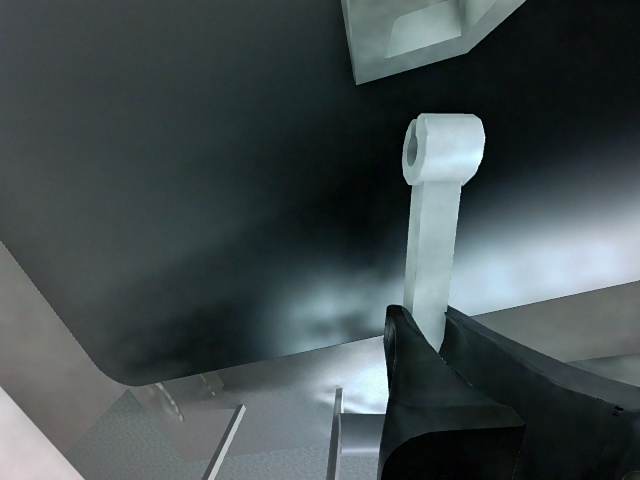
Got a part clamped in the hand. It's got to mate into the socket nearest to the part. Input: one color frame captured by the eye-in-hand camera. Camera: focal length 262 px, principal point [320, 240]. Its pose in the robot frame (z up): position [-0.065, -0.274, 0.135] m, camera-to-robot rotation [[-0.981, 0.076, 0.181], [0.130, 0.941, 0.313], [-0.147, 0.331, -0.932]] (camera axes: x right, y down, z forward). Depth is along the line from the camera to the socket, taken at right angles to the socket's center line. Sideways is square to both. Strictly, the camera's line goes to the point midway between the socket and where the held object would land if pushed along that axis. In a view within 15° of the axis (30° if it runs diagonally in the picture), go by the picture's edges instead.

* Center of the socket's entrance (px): [436, 27]
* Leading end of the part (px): [441, 116]
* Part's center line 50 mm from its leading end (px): [429, 249]
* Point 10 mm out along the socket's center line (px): [439, 67]
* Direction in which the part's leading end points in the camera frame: [0.01, -0.98, -0.20]
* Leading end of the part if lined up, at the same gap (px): [443, 114]
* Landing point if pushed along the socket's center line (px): [436, 46]

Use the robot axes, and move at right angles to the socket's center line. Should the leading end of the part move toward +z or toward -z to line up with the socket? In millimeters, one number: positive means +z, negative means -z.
19.1

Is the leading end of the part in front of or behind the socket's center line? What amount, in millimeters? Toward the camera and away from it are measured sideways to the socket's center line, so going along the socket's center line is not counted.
Behind, 19.7 mm

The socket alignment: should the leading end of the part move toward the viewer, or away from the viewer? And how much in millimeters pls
Toward, 19.7 mm

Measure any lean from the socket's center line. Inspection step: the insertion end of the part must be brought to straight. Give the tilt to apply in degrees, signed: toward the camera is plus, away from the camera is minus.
11.1°

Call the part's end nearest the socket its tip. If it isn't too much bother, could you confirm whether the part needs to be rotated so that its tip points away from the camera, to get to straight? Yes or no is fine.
No

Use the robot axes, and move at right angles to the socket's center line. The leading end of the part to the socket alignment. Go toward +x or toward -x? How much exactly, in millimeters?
+x, 4.8 mm

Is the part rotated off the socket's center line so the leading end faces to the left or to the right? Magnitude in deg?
Right, 9.7 degrees

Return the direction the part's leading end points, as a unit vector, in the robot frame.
[-0.12, -0.98, -0.14]

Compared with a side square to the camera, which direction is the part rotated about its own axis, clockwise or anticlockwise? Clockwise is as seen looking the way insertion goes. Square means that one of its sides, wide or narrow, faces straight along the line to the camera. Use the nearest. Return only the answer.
Clockwise

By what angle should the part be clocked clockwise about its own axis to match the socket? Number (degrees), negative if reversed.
-9.0
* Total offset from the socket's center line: 19.7 mm
